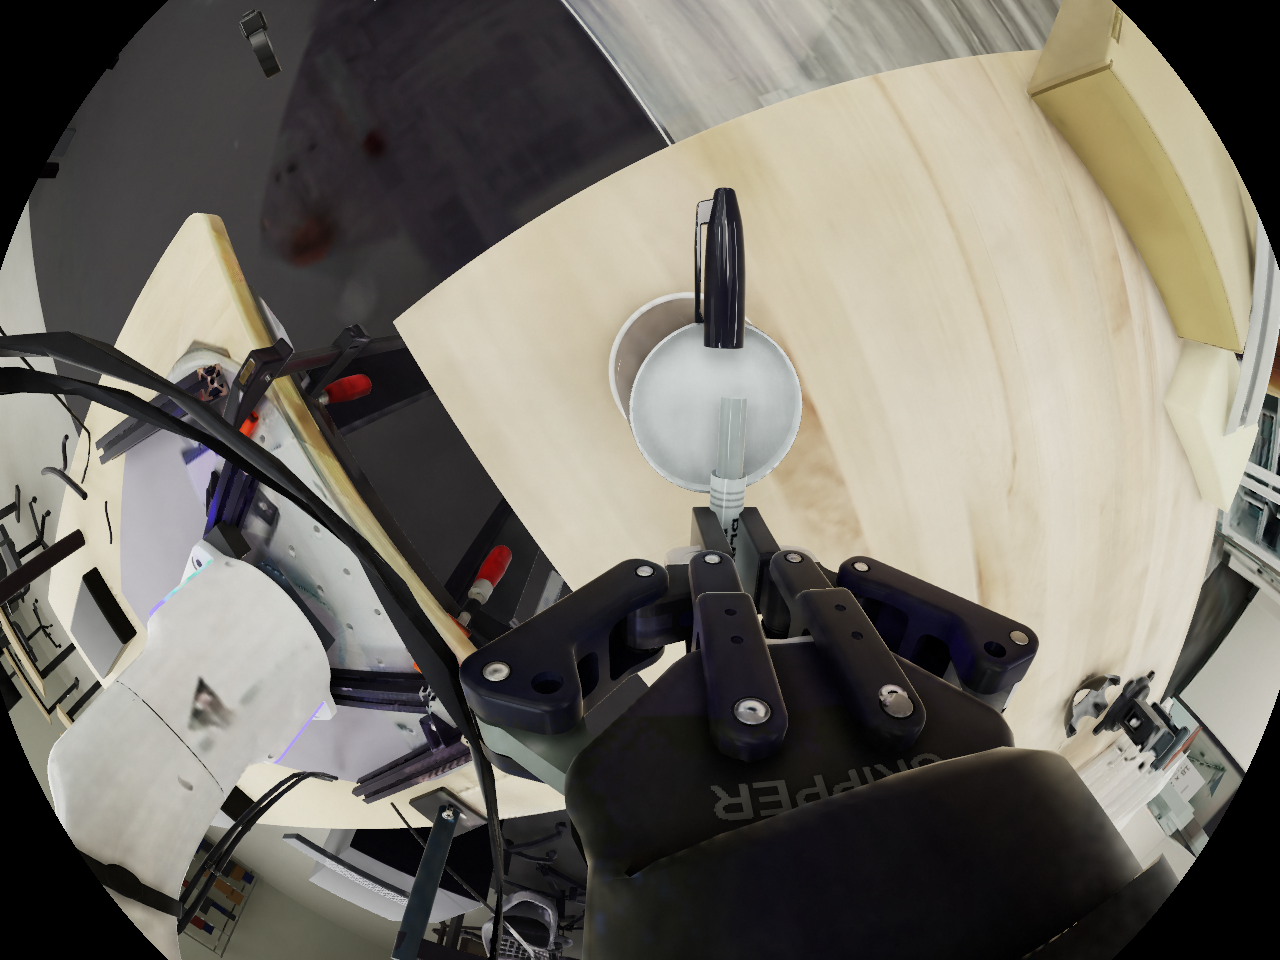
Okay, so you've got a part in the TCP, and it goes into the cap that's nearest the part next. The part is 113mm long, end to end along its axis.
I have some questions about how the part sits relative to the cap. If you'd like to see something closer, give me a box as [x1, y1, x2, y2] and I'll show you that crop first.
[650, 320, 840, 510]
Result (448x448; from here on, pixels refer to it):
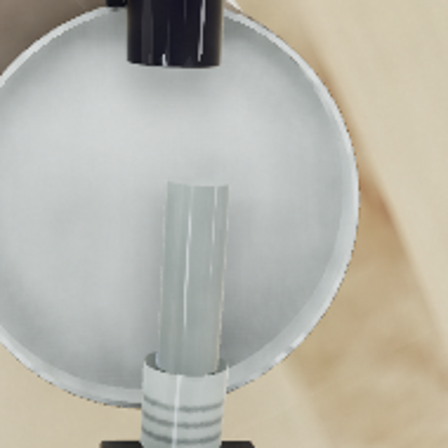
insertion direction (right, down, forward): [0.00, -0.93, -0.36]
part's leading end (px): (197, 180)
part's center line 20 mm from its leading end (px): (189, 319)

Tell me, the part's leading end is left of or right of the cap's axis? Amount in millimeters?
3.9 mm right

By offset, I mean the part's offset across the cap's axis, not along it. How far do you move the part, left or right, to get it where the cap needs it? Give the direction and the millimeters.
3.9 mm left
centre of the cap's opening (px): (173, 64)
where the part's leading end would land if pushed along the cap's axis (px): (202, 64)
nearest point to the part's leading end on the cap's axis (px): (169, 182)
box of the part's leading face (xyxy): [165, 176, 229, 186]

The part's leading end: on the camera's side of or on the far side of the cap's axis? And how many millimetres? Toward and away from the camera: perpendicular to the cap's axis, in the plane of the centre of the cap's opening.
Hard to tell from this view: probably between 3.0 mm to the camera's side and 14.0 mm to the far side. A closer look or another angle would help.
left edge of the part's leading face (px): (165, 179)
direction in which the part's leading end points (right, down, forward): [0.01, -0.94, -0.33]
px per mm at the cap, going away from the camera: 0.6
